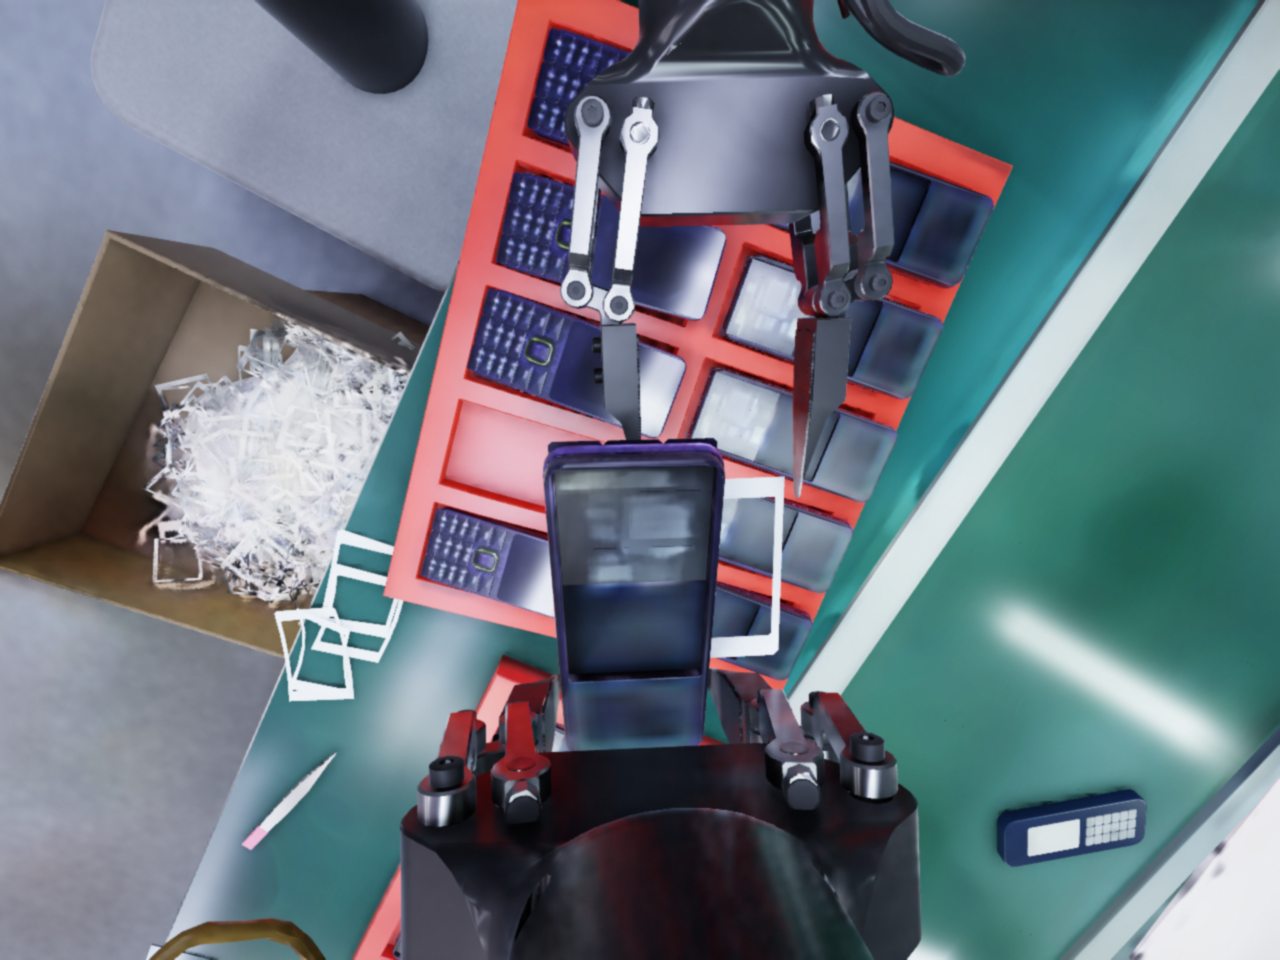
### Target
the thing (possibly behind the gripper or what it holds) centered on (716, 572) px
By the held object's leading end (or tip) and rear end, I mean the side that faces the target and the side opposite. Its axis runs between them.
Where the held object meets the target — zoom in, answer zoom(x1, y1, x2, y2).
zoom(400, 360, 990, 950)
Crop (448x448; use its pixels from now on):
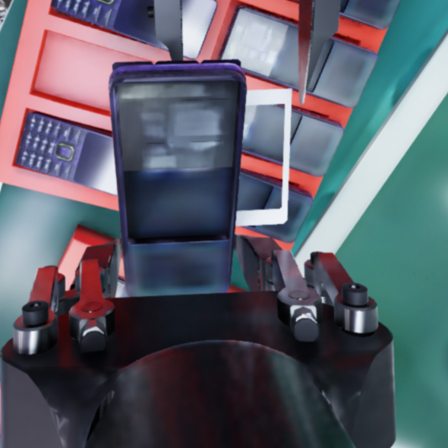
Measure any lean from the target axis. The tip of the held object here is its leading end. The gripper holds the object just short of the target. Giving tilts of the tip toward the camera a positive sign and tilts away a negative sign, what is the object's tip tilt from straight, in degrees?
+13°
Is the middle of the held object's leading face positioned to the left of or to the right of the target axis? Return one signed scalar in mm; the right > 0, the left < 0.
-32.0
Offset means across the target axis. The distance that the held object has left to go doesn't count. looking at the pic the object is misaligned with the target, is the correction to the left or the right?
to the right
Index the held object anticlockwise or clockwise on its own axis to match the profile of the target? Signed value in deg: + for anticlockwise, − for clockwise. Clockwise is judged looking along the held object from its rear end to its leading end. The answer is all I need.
+1
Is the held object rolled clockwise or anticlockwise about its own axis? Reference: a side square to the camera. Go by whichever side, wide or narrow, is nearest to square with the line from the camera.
clockwise
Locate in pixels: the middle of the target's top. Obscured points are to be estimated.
(240, 161)
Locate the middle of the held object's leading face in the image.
(177, 185)
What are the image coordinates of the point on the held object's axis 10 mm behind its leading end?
(178, 200)
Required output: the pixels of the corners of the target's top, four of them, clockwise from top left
(188, 92), (292, 88), (287, 223), (192, 228)
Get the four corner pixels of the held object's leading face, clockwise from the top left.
(108, 61), (244, 58), (227, 276), (126, 281)
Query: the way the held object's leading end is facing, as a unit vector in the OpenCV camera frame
[-0.06, -0.48, 0.87]
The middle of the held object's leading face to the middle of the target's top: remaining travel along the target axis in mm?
15.6 mm
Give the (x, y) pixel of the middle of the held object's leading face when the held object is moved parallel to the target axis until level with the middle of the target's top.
(176, 170)
